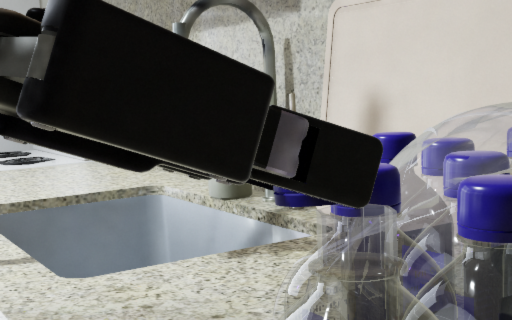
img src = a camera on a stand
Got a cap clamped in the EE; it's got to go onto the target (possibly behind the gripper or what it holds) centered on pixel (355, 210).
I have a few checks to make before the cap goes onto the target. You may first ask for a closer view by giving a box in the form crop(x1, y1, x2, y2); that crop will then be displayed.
crop(210, 90, 430, 310)
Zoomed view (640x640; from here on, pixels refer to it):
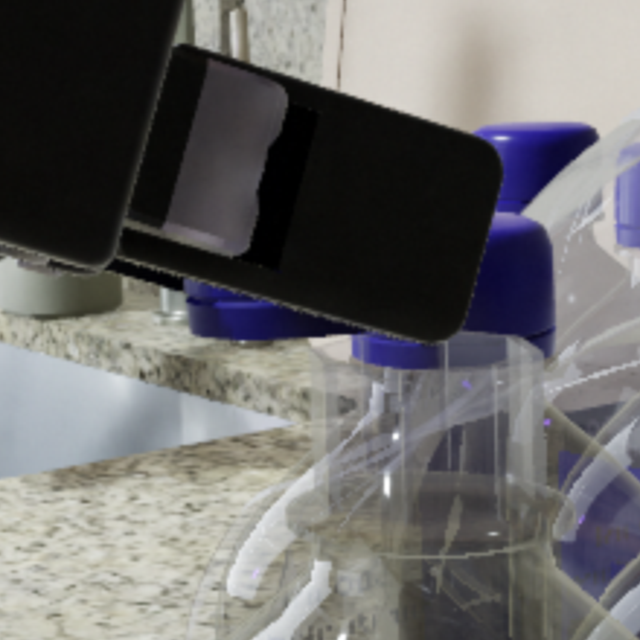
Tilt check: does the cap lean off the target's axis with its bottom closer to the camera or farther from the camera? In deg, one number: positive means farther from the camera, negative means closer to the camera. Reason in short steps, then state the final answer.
If it were straight, the cap would be seen about 80° from end-on
It's seen about 84° from end-on
Its upper end leans 84 - 80 = 4° farther from the camera, so its bottom points closer to the camera
Answer: -4
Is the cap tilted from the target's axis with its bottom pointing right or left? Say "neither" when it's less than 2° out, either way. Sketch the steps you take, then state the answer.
Bottom at [328, 319]
10 mm back along its center line: [320, 229]
If it were straight, that would be at [325, 229]
The difference has a component of 4.8 px left
At about 9.15 px/mm, that's 4.8 / 9.15 = 0.5 mm
Its upper end leans asin(0.5 / 10) = 3° that way, so its bottom points right
Answer: Right
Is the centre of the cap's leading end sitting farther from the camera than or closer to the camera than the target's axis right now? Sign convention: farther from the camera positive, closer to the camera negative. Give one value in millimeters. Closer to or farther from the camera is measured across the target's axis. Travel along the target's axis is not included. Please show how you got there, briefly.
Bottom at [328, 319], target at [424, 350]
Gap along the axis ≈ 3.5 mm
Pushed straight on, it lands at [329, 351]
Its miss has a component of 1.0 px farther from the camera
Scale that way ≈ 1.7 px/mm
Offset = 1.0 / 1.7 = 0.6 mm
Answer: 0.6
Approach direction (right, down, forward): [0.04, 0.99, 0.11]
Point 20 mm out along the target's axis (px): [418, 168]
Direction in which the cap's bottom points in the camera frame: [0.09, 0.99, 0.05]
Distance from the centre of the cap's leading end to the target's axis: 10.4 mm
